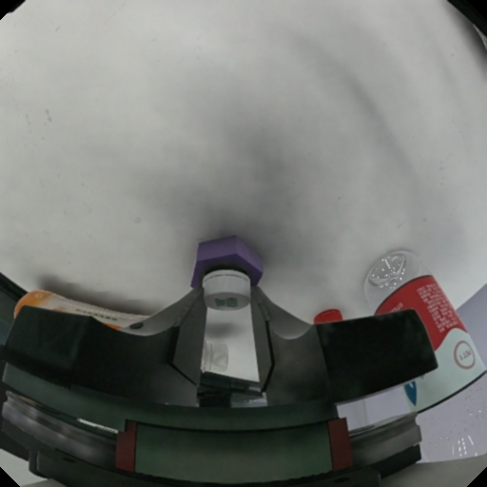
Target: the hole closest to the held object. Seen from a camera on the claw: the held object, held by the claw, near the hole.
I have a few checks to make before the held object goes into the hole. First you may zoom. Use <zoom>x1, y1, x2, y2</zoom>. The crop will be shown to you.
<zoom>180, 220, 280, 320</zoom>
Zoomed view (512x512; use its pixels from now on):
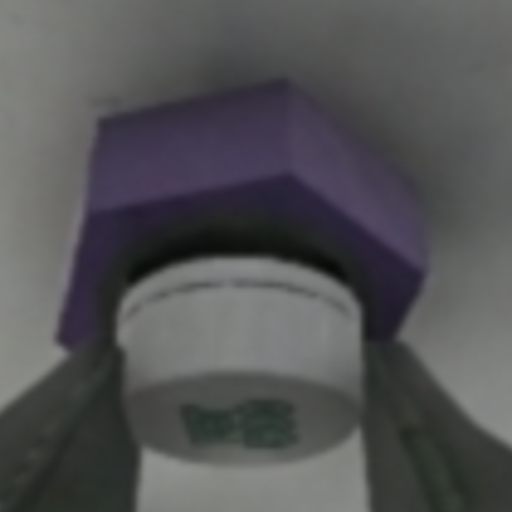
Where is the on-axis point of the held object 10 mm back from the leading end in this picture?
(239, 391)
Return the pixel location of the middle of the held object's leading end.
(239, 319)
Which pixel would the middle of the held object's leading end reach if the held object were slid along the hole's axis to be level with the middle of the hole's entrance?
(239, 296)
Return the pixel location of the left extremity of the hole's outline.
(117, 311)
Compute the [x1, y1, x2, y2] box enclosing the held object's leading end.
[120, 257, 359, 372]
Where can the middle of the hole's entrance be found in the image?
(236, 312)
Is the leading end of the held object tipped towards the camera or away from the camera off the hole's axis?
towards
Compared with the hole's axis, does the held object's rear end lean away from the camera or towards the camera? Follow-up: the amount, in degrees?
away, 13°
